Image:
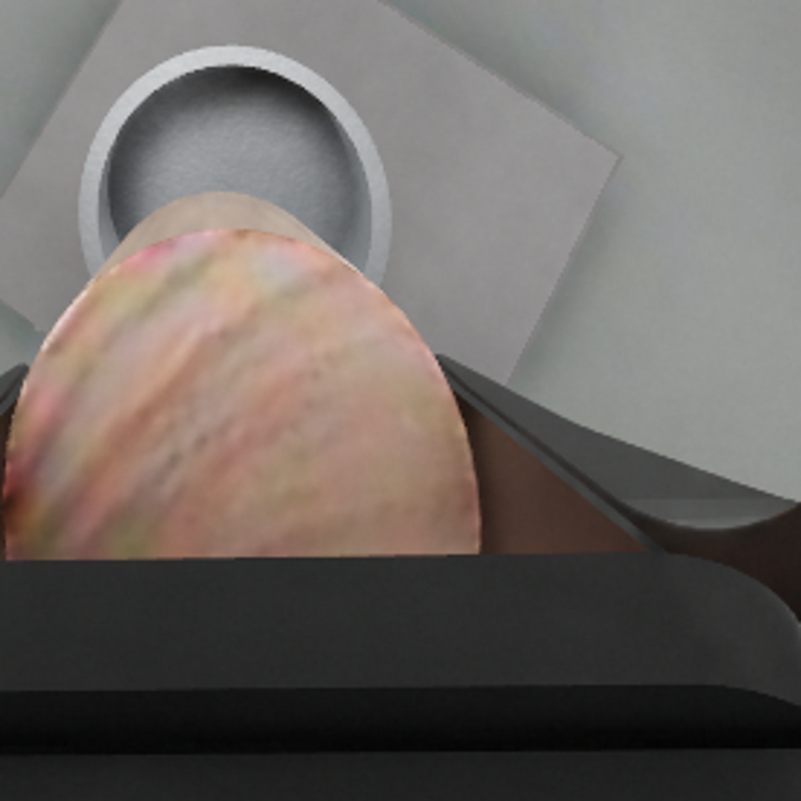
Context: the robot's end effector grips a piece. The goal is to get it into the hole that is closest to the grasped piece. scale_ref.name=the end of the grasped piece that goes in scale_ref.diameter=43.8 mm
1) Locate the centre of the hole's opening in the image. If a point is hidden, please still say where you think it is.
[234, 210]
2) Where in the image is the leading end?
[223, 340]
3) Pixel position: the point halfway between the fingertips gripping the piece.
[223, 394]
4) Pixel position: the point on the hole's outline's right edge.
[372, 211]
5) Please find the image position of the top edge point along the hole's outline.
[231, 64]
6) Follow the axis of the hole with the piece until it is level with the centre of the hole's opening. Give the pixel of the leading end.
[223, 335]
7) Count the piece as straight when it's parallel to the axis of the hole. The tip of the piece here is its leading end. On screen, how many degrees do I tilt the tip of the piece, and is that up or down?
6°, up
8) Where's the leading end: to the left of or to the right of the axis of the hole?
left
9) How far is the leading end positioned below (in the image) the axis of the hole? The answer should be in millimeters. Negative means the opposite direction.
18.7
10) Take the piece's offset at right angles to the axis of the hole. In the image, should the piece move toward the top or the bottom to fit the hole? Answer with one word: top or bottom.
top
